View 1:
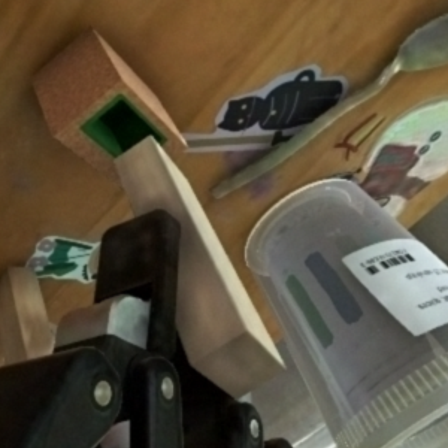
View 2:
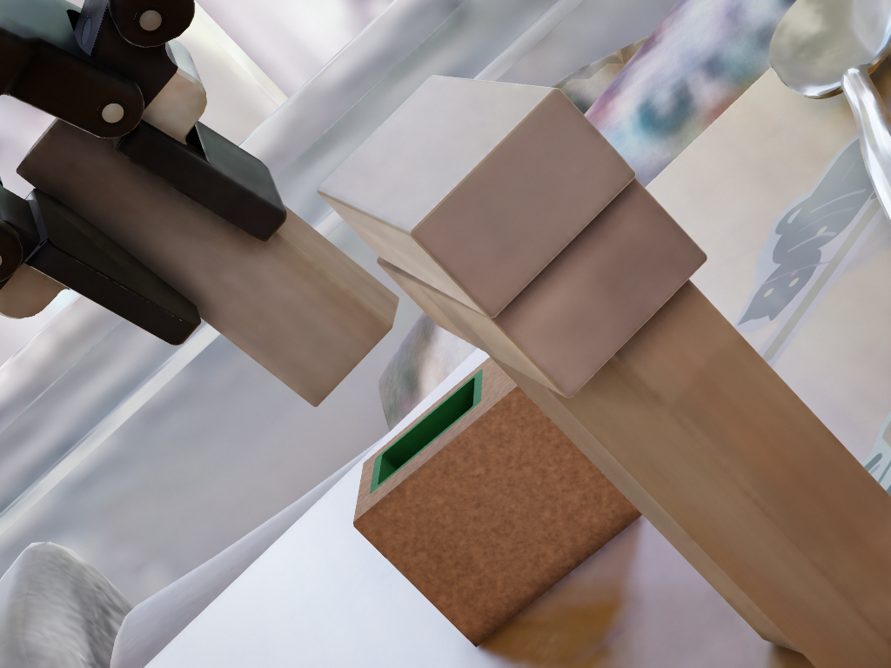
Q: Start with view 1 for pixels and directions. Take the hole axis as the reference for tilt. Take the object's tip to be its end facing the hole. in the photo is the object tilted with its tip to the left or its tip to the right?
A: right

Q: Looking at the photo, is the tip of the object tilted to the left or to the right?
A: To the right.

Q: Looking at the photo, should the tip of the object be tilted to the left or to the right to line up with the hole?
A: To the left.

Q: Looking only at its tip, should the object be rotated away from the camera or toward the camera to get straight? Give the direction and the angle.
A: Toward the camera, 6°

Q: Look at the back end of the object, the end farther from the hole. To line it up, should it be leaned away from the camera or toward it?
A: Away

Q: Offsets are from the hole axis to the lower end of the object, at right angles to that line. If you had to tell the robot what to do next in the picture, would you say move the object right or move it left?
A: I'd say move it left.

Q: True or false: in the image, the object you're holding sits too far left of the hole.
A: False

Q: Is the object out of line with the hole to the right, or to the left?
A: right

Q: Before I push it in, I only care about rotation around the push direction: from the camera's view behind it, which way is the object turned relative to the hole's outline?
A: Clockwise

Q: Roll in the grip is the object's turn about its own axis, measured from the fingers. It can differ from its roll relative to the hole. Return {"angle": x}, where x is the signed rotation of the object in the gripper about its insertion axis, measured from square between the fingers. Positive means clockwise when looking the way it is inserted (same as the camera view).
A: {"angle": 6}

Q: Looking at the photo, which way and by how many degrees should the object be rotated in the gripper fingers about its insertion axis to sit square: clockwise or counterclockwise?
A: counterclockwise, 6°
